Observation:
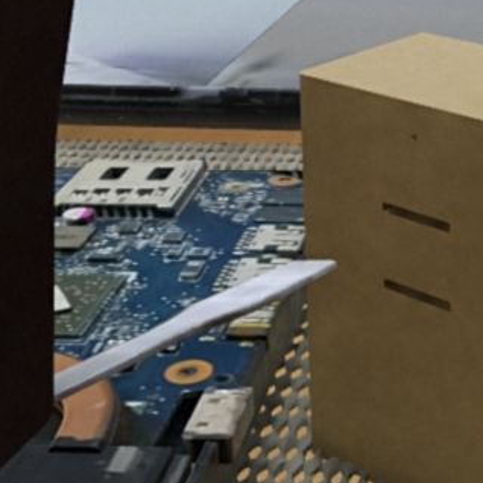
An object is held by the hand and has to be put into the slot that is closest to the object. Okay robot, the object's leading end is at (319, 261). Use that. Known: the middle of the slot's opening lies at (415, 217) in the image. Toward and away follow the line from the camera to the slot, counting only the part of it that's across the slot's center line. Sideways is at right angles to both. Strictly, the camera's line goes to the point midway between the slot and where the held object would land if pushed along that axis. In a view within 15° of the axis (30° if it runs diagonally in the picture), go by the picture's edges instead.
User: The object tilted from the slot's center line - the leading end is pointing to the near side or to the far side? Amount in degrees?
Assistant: 0.4 degrees to the far side
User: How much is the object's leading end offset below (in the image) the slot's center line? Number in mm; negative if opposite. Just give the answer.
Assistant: 0
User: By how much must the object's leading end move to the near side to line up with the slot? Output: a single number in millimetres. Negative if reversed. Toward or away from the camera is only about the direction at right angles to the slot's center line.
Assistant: 1
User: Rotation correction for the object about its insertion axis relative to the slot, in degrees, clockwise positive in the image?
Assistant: +17.9
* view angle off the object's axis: 50.0 degrees
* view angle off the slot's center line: 45.9 degrees
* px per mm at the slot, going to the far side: 4.7
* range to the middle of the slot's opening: 19.9 cm
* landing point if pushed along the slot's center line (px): (412, 216)
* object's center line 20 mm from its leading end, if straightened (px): (207, 316)
